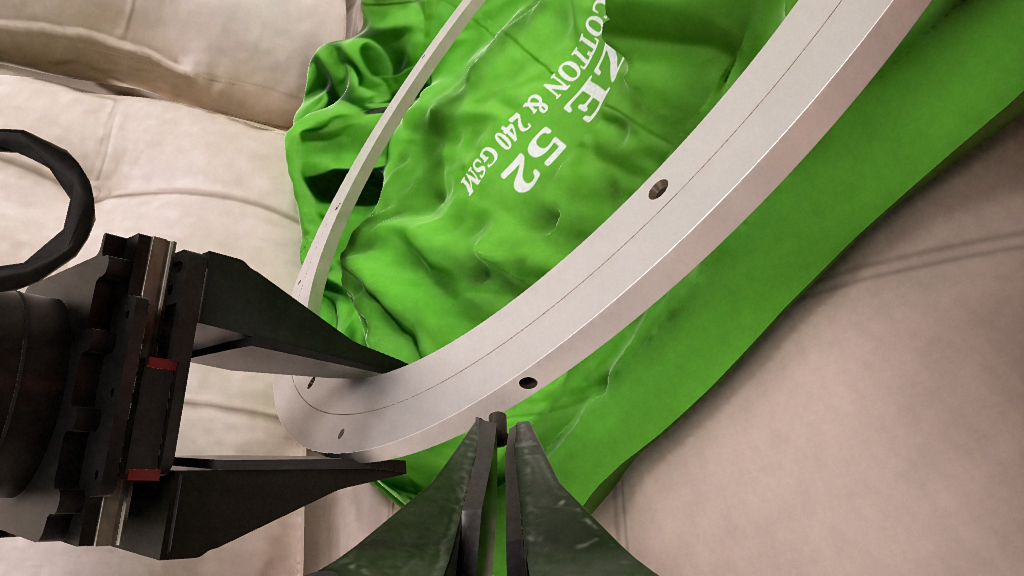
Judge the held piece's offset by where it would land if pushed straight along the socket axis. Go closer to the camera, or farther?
Closer.

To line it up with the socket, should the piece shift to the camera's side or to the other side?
the camera's side

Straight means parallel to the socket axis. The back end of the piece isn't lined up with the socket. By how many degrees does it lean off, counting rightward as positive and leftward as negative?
+4°

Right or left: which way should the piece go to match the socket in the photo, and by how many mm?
Right, 7.0 mm

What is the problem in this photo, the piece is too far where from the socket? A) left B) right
A

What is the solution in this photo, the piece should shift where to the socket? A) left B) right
B
